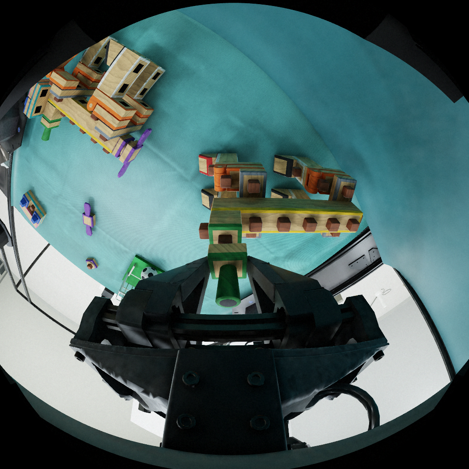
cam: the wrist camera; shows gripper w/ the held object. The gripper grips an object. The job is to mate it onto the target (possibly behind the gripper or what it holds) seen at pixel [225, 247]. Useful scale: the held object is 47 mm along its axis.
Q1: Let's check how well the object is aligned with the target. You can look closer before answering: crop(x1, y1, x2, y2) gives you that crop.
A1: crop(170, 220, 270, 320)
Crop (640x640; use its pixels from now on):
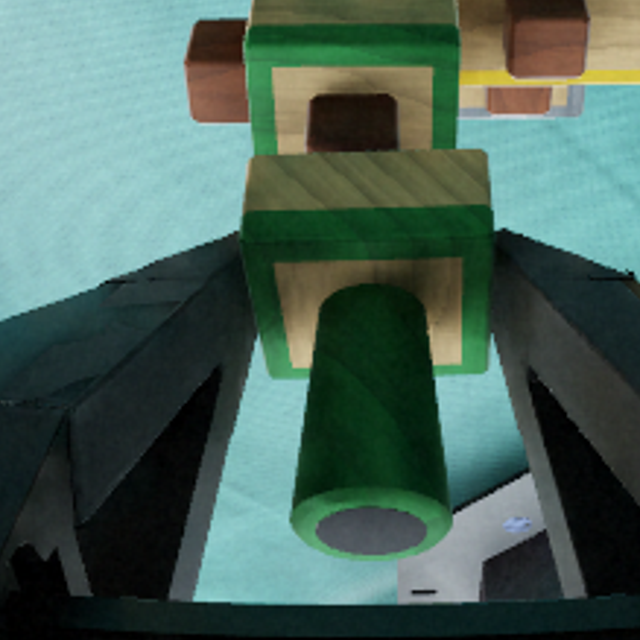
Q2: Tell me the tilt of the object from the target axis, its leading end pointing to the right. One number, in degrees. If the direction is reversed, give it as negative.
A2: -0.1
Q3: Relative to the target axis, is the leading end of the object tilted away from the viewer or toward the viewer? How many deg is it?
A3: Toward, 6.9°
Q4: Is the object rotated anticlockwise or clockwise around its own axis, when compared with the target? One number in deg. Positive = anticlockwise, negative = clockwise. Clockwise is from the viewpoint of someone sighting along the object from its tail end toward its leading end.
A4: 1.9
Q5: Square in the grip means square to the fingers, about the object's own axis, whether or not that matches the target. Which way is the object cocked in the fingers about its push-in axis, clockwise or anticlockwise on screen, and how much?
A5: anticlockwise, 1.9°
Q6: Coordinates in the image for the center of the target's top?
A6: [352, 178]
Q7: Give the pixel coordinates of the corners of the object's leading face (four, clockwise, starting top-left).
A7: [246, 149], [488, 142], [483, 290], [273, 295]
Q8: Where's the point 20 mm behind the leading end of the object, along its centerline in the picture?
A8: [372, 342]
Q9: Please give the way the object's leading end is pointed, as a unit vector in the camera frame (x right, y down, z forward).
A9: [-0.02, -0.68, 0.73]
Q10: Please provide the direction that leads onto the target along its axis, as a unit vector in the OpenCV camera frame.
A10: [-0.02, -0.59, 0.81]
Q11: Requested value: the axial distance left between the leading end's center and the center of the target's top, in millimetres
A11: 8 mm
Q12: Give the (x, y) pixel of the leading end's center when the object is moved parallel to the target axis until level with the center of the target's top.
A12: [373, 189]
